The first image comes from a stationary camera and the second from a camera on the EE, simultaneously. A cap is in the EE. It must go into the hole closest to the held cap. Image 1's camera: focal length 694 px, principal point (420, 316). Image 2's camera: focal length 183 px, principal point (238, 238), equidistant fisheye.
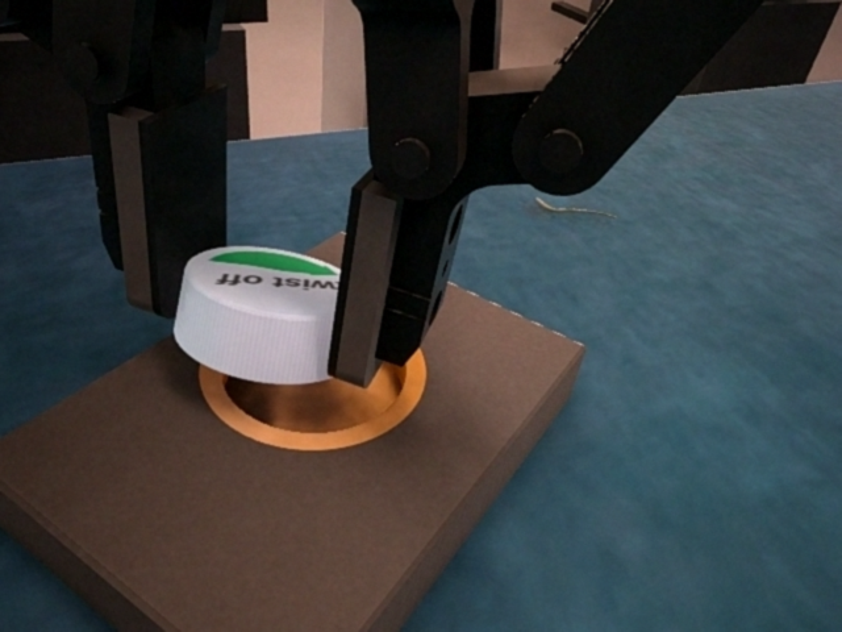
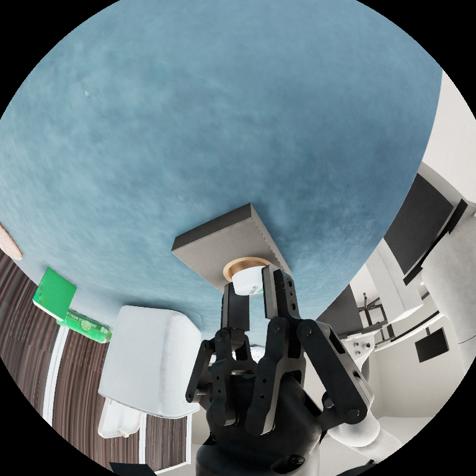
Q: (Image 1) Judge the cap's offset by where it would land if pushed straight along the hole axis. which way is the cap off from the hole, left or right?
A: left
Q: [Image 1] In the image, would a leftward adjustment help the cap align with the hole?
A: No
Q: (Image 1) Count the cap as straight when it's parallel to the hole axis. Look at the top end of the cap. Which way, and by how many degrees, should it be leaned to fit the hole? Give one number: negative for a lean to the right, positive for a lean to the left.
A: +10°
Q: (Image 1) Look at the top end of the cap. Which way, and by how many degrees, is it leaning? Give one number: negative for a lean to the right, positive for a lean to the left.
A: -10°
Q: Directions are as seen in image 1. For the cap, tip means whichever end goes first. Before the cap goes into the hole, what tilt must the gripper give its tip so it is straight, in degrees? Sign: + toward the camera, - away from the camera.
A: -14°
